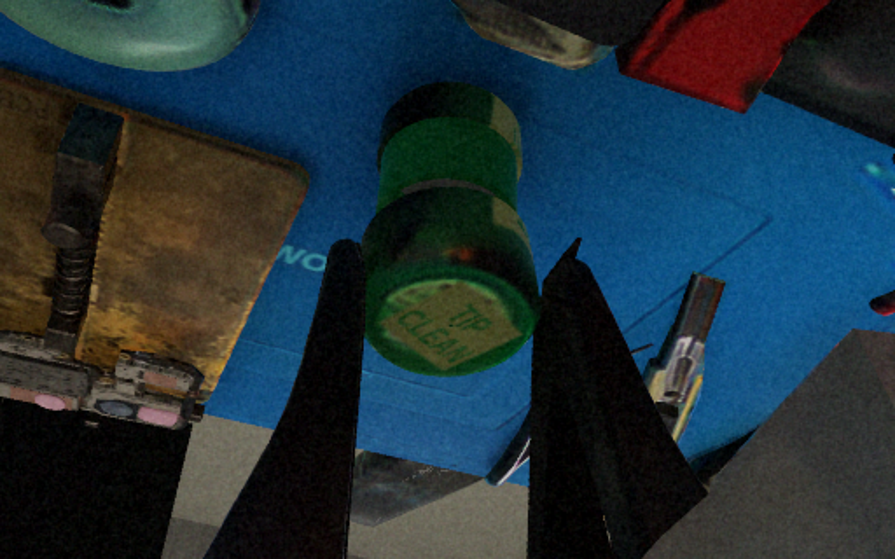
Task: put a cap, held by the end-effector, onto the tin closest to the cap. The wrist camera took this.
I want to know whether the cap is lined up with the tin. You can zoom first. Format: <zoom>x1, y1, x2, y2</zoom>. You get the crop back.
<zoom>300, 60, 640, 400</zoom>
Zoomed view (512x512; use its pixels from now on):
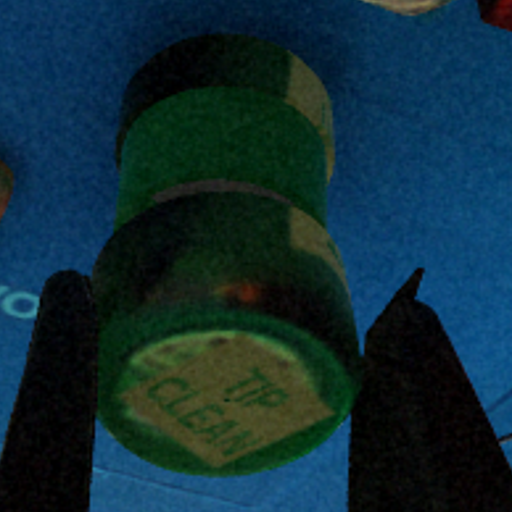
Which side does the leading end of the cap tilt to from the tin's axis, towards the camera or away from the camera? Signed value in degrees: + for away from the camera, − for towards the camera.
10
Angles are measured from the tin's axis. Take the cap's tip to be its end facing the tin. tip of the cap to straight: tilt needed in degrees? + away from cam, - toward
-10°
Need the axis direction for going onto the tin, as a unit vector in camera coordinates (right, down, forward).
[0.04, -0.82, 0.58]
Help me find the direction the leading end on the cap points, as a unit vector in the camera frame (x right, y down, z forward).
[-0.05, -0.70, 0.71]
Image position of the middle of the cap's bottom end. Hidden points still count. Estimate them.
[218, 291]
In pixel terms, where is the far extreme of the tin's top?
[217, 308]
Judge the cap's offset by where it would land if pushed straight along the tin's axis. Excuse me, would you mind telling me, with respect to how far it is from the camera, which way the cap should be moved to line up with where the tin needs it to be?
Farther from the camera
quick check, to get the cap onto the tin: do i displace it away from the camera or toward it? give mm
away from the camera, 2.1 mm
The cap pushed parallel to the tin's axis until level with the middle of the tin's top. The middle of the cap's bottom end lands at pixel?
[221, 233]
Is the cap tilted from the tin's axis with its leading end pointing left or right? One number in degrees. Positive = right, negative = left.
-5
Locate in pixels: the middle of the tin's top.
[220, 244]
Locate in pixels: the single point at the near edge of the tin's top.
[223, 170]
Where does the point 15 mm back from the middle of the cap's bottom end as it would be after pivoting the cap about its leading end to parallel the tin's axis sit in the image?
[213, 400]
